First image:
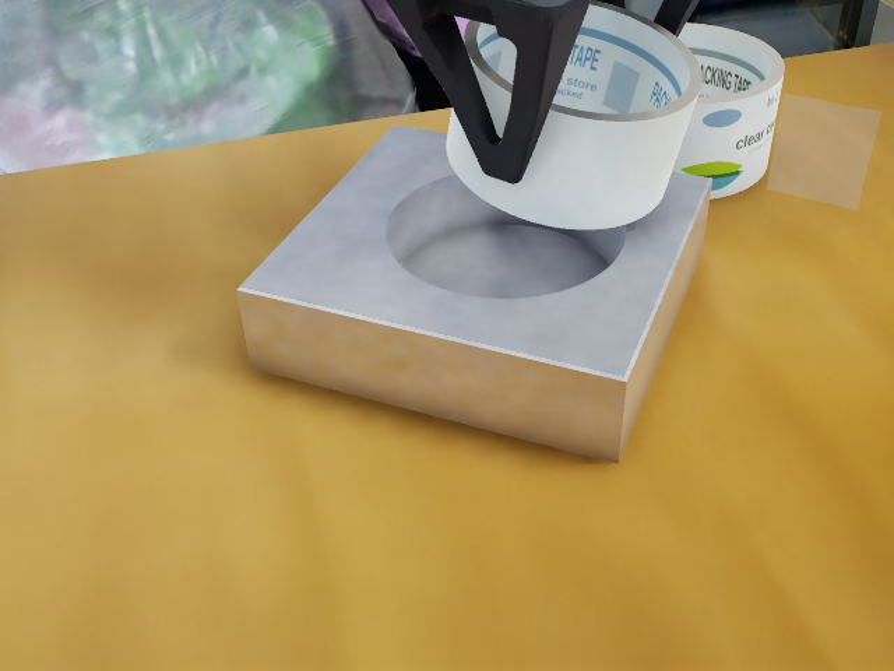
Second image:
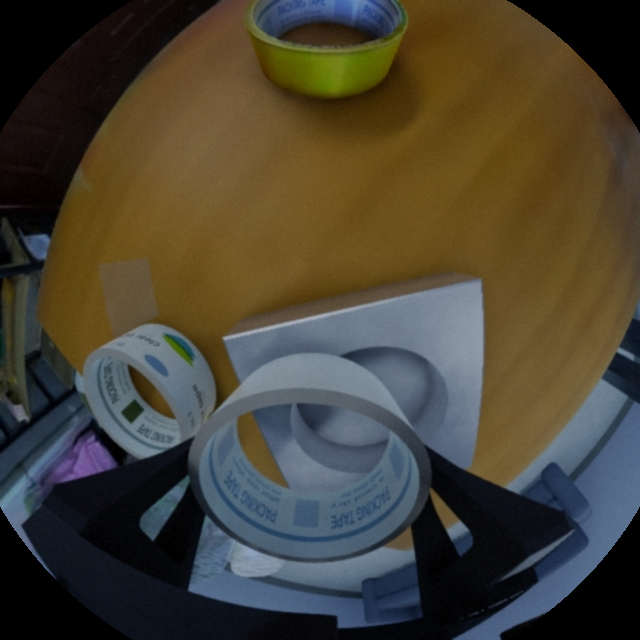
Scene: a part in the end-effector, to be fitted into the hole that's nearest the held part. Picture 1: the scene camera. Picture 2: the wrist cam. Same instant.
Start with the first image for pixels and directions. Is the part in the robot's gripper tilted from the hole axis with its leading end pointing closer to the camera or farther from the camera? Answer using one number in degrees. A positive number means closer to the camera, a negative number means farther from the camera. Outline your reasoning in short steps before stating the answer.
Leading end at (556, 158)
30 mm back along its center line: (574, 90)
If it were straight, that would be at (559, 85)
The difference has a component of 3.3 px closer to the camera
At about 1.21 px/mm, that's 3.3 / 1.21 = 2.7 mm
Its rear end leans asin(2.7 / 30) = 5° that way, so its leading end points farther from the camera
Answer: -5

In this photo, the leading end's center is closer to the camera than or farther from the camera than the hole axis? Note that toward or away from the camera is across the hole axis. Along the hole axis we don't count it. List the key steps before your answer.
The first image: leading end at (556, 158), hole at (504, 227)
The second image: leading end at (312, 437), hole at (372, 421)
Let g be the gap along the axis, d the offset away from the first image's camera, and s the offset to the right in the first image
s ≈ 18.8 mm
In the first image it looks 26.1 mm out along the axis: 0.84 g + 0.54 d - 0.02 s = 26.1
In the second image it looks -30.0 mm across the axis (right is positive): -0.97 d - 0.24 s = -30.0
Solving: g = 14.6 mm, d = 26.3 mm
Answer: Farther

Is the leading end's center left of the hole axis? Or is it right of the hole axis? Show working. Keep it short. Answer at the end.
Leading end at (556, 158), hole at (504, 227)
Gap along the axis ≈ 14.6 mm
Pushed straight in, it lands at (555, 191)
Its miss has a component of 49.7 px right
Scale that way ≈ 2.64 px/mm
Offset = 49.7 / 2.64 = 18.8 mm
Answer: Right

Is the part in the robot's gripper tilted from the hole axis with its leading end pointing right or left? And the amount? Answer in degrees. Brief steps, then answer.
Leading end at (556, 158)
30 mm back along its center line: (574, 90)
If it were straight, that would be at (559, 85)
The difference has a component of 14.4 px right
At about 2.77 px/mm, that's 14.4 / 2.77 = 5.2 mm
Its rear end leans asin(5.2 / 30) = 10° that way, so its leading end points left
Answer: Left, 10 degrees
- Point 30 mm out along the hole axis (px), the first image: (505, 155)
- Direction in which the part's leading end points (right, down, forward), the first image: [-0.14, 0.71, 0.69]
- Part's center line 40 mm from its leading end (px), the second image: (307, 492)
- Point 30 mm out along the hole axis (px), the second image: (383, 460)
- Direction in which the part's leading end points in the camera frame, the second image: [0.02, -0.08, 1.00]
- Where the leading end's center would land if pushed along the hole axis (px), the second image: (313, 419)

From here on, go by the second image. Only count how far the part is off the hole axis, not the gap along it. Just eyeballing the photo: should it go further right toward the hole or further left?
It should go further right.

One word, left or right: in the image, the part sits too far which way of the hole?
left
